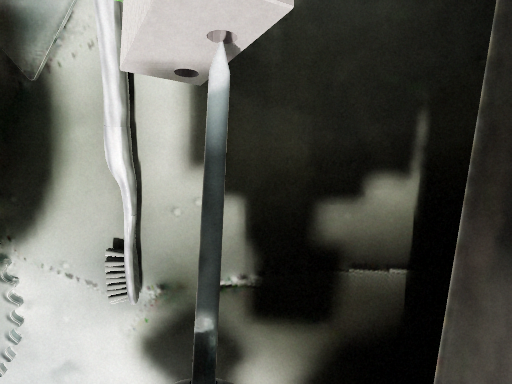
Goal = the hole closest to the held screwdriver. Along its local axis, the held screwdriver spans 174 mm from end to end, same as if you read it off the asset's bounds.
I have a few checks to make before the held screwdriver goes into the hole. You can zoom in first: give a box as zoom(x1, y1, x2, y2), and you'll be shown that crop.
zoom(90, 0, 270, 180)
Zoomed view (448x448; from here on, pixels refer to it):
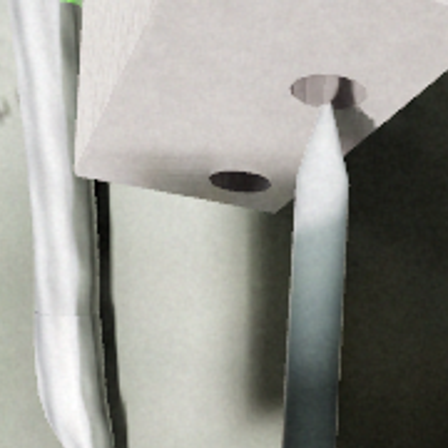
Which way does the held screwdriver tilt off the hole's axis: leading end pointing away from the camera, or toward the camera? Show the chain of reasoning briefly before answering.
If it were straight, the held screwdriver would be seen about 66° from end-on
It's seen about 59° from end-on
Its tail end leans 66 - 59 = 7° toward the camera, so its leading end points away from the camera
Final answer: away
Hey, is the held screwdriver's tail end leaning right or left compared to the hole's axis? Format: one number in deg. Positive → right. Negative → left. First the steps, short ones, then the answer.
Leading end at (326, 106)
20 mm back along its center line: (317, 296)
If it were straight, that would be at (318, 303)
The difference has a component of 1.1 px left
At about 10.28 px/mm, that's 1.1 / 10.28 = 0.1 mm
Its tail end leans asin(0.1 / 20) = 0° that way
Final answer: 0
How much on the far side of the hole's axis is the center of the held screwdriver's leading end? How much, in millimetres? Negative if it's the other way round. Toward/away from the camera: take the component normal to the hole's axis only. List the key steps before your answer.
Leading end at (326, 106), hole at (328, 92)
Gap along the axis ≈ 3.1 mm
Pushed straight in, it lands at (327, 76)
Its miss has a component of 15.6 px toward the camera
Scale that way ≈ 4.46 px/mm
Offset = 15.6 / 4.46 = 3.5 mm
Final answer: -3.5
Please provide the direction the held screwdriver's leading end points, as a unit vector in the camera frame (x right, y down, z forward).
[0.03, -0.98, 0.18]
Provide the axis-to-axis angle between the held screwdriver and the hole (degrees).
7
